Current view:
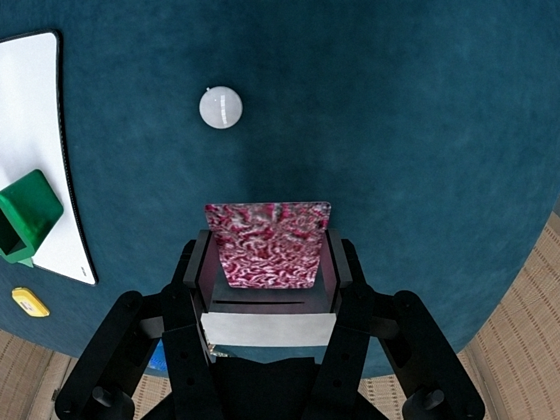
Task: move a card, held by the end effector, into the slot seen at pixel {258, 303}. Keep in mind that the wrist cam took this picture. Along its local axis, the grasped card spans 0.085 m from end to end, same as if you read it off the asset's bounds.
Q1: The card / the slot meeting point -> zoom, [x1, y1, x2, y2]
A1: [120, 110, 340, 330]
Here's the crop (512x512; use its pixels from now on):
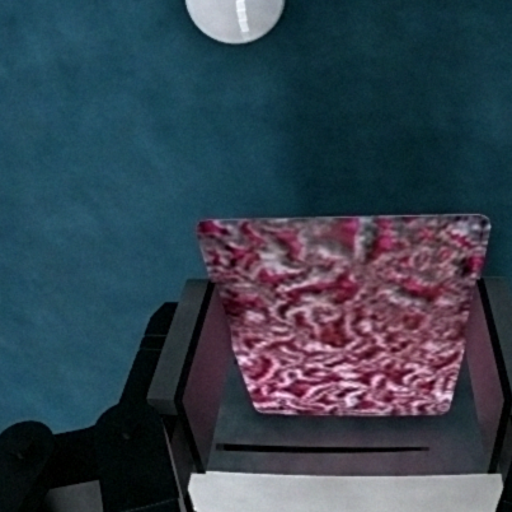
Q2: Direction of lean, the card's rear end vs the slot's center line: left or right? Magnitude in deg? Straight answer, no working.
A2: left, 1 deg
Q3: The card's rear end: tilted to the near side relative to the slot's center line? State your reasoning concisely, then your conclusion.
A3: If it were straight, the card would be seen about 40° from end-on
It's seen about 25° from end-on
Its rear end leans 40 - 25 = 15° to the near side, so its leading end points to the far side
=> yes
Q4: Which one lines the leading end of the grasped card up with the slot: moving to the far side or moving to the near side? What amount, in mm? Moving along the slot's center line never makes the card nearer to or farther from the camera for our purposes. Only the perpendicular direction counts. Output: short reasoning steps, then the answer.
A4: Leading end at [352, 414], slot at [321, 450]
Gap along the axis ≈ 5.0 mm
Pushed straight in, it lands at [352, 425]
Its miss has a component of 22.8 px to the far side
Scale that way ≈ 2.65 px/mm
Offset = 22.8 / 2.65 = 8.6 mm
=> near side, 8.6 mm
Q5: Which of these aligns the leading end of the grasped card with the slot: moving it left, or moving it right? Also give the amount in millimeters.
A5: left, 9.6 mm
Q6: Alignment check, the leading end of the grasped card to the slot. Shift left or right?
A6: left
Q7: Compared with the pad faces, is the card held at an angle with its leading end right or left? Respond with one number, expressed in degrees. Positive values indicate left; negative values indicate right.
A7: 0
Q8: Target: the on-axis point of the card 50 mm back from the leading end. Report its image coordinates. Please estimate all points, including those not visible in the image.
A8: [347, 322]
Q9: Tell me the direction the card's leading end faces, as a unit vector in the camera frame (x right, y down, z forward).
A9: [0.00, 0.66, 0.75]
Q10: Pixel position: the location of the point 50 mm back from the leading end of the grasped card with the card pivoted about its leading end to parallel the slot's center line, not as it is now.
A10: [347, 281]
